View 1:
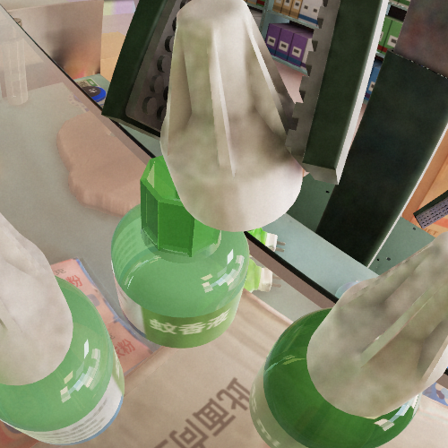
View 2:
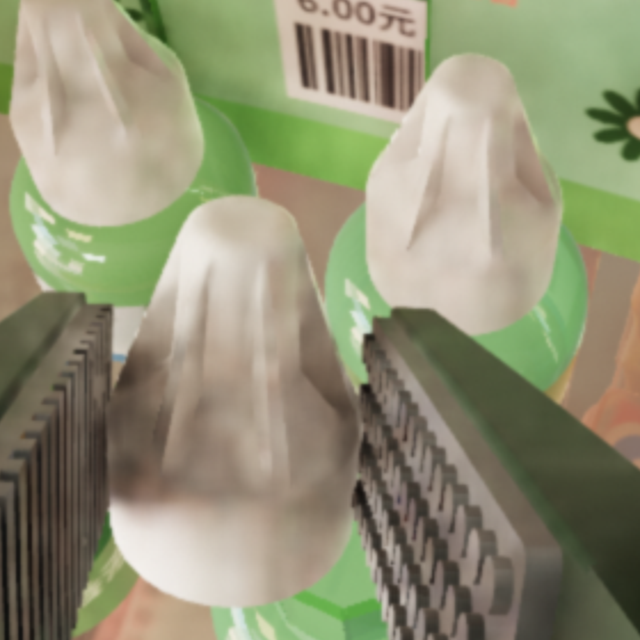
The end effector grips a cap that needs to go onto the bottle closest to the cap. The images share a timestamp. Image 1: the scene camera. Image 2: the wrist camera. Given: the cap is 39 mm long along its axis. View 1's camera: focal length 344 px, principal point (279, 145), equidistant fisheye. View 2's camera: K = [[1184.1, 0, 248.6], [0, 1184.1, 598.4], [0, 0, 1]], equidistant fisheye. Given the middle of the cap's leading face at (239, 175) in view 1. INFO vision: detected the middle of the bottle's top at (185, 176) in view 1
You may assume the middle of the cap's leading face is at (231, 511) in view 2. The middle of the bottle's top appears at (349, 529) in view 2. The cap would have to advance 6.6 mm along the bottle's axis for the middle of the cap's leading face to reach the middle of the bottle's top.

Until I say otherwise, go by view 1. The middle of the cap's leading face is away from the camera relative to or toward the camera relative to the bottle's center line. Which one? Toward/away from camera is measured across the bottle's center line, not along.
toward
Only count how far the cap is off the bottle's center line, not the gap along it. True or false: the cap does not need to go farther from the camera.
False
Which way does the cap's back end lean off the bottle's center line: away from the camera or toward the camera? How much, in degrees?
toward, 18°
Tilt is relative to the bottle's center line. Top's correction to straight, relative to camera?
18° away from the camera.
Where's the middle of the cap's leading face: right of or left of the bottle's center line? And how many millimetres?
right, 11.9 mm
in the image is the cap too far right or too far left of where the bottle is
too far right
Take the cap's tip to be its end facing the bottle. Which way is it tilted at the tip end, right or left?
right
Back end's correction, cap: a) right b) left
a
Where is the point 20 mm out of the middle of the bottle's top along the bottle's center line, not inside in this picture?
(193, 100)
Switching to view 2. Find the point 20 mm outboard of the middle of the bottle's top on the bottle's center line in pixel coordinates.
(342, 466)
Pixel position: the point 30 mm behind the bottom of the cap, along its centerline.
(238, 300)
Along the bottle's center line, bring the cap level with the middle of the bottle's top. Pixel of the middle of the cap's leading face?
(238, 529)
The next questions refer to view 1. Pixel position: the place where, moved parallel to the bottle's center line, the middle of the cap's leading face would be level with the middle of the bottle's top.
(234, 198)
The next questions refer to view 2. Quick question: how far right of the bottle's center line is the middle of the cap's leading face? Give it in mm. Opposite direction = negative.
-12.4
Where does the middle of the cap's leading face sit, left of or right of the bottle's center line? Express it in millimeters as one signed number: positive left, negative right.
12.4
